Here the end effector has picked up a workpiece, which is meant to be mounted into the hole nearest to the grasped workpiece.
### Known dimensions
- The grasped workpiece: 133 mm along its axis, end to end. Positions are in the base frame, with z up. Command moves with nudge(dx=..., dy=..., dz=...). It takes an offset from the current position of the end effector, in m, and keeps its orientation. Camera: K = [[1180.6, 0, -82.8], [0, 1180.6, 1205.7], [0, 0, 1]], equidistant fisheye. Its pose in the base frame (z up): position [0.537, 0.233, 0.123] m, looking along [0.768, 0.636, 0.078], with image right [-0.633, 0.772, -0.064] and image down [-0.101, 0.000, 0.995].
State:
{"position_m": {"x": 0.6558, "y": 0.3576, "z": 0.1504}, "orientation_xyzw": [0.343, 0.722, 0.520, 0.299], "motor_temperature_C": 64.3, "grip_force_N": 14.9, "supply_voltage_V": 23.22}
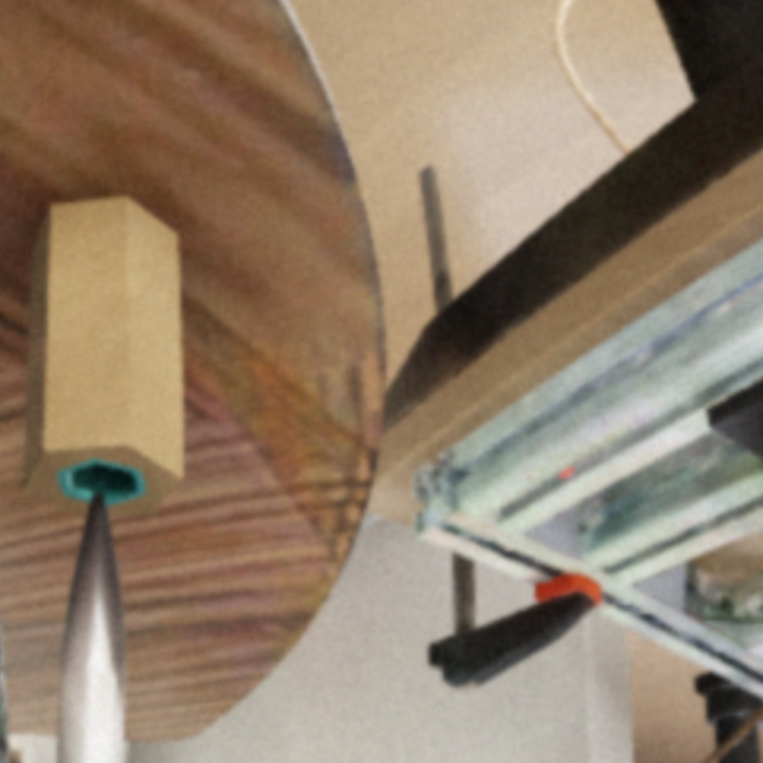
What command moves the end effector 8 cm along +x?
nudge(dx=0.0800, dy=0.0000, dz=0.0000)
